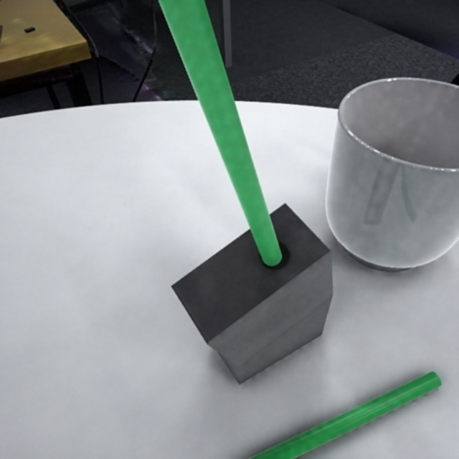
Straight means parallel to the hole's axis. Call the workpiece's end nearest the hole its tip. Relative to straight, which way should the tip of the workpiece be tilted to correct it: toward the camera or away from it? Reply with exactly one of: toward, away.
away

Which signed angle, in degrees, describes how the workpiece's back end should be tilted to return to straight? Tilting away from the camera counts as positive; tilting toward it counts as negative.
-3°

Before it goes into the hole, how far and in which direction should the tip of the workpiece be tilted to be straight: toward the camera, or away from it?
3° away from the camera

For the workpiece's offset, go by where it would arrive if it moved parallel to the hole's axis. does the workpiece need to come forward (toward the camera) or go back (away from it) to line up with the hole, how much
back, 1.3 mm

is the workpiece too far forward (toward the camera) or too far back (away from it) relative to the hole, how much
too far forward, 1.3 mm

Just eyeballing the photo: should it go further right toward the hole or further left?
It should go further right.

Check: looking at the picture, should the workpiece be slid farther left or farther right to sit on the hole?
Farther right

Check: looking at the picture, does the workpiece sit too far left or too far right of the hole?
Too far left
